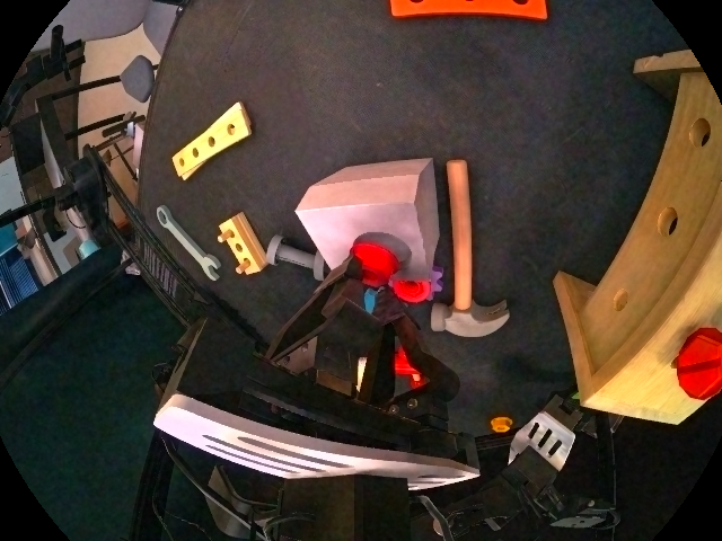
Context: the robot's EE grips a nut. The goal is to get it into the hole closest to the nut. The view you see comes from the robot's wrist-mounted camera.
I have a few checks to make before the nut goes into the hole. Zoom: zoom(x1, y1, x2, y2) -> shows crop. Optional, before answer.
zoom(300, 180, 440, 320)
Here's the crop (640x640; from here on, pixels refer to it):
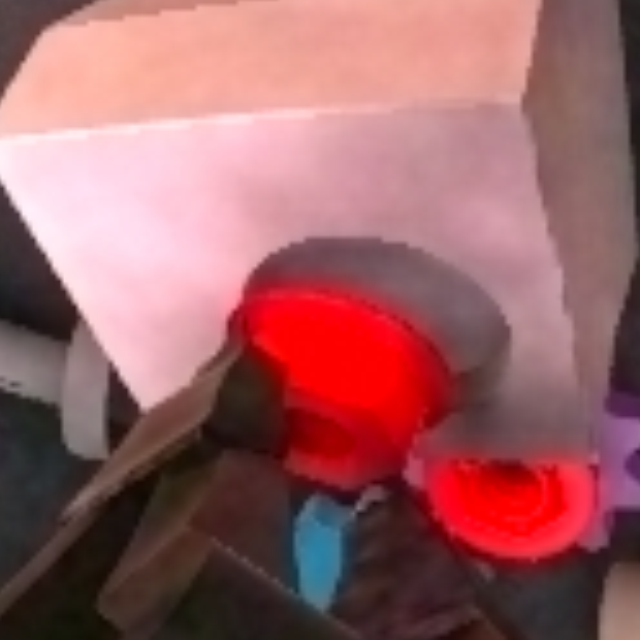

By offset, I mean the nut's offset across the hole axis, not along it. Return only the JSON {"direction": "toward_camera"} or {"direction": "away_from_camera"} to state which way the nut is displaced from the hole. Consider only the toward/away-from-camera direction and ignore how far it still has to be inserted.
{"direction": "away_from_camera"}

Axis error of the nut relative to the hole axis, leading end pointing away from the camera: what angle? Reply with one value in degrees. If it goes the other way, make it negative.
-5

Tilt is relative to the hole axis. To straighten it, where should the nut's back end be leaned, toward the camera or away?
It should be leaned toward the camera.
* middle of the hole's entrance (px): [374, 334]
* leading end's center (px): [340, 362]
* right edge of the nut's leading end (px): [454, 401]
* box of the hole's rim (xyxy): [240, 236, 513, 418]
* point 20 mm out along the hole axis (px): [343, 451]
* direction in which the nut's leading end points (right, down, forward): [0.32, -0.82, 0.48]
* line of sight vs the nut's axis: 58°
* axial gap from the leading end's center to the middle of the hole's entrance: 1.7 mm
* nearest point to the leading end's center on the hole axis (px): [372, 343]
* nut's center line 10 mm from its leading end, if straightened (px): [324, 418]
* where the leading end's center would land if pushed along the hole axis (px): [342, 353]
